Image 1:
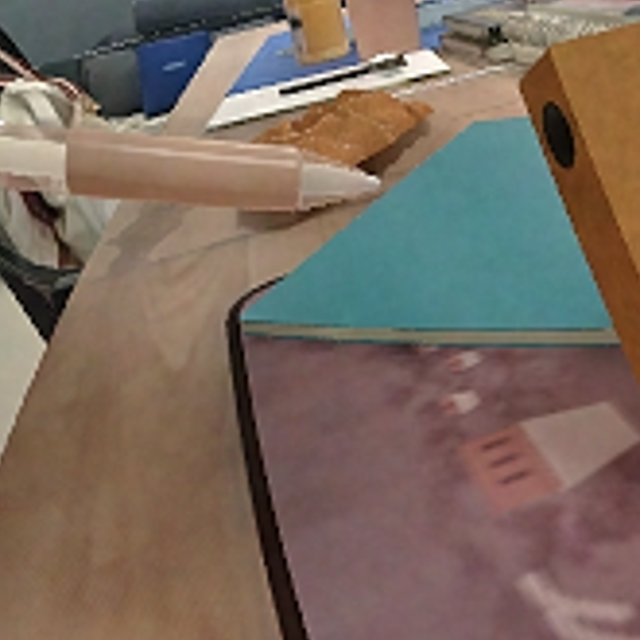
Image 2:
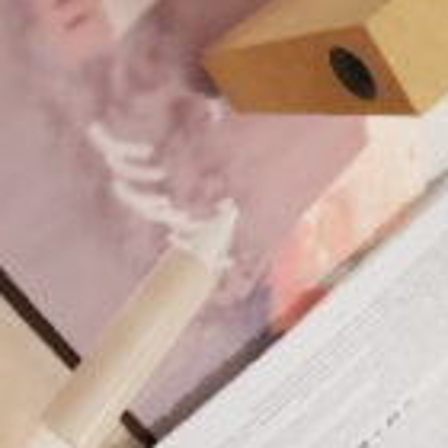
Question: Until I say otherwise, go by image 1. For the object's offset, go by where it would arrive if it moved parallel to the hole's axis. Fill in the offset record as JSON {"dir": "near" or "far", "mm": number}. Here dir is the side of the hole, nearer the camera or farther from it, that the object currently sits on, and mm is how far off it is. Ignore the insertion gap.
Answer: {"dir": "near", "mm": 5.2}
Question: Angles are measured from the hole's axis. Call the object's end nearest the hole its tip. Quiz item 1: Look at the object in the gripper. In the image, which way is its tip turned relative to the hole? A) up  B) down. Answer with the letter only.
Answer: B
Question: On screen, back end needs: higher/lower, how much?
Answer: Lower, 19°
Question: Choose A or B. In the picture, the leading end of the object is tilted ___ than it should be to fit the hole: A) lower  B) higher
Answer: A
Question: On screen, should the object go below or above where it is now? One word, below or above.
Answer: below
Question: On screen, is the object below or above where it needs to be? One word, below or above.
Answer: above
